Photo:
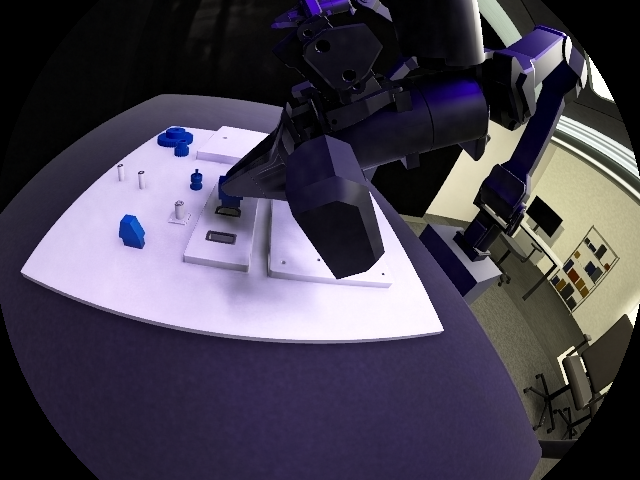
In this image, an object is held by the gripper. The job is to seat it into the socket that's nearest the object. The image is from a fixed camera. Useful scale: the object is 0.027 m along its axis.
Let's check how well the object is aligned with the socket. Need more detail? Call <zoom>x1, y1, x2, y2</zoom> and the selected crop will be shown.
<zoom>200, 140, 300, 240</zoom>
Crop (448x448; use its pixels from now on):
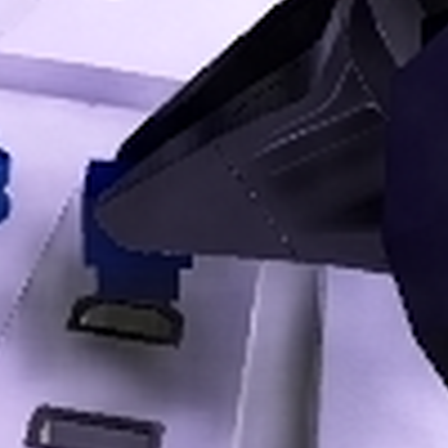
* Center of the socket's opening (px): (127, 316)
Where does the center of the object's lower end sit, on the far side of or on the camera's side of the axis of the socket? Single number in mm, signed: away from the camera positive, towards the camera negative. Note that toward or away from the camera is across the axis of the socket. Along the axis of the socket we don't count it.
-1
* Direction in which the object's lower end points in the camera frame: [-0.28, 0.63, 0.73]
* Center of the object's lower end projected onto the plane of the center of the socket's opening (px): (135, 321)
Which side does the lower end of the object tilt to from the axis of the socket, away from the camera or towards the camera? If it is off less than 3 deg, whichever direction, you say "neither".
Away
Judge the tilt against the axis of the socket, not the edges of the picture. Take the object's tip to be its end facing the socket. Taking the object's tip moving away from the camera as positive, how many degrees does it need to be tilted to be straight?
-9°
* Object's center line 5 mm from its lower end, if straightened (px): (141, 266)
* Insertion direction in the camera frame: [-0.32, 0.73, 0.60]
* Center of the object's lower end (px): (139, 287)
